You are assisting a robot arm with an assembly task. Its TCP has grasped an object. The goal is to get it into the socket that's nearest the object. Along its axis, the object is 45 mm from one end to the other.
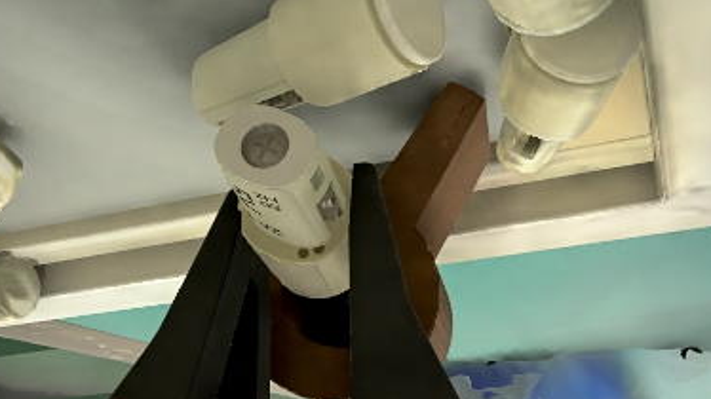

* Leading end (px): (321, 249)
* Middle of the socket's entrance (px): (334, 293)
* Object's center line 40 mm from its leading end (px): (273, 160)
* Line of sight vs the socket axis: 18°
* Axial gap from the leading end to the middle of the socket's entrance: 10.7 mm
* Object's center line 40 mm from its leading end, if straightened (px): (254, 170)
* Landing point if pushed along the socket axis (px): (333, 264)
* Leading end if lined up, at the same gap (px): (321, 280)
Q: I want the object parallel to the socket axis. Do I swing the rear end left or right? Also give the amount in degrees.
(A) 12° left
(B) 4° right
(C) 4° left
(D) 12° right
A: C
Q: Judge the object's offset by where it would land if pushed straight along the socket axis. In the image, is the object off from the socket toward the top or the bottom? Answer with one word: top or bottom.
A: top
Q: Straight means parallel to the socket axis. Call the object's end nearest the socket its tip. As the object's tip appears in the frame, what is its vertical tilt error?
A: Tip tilted down
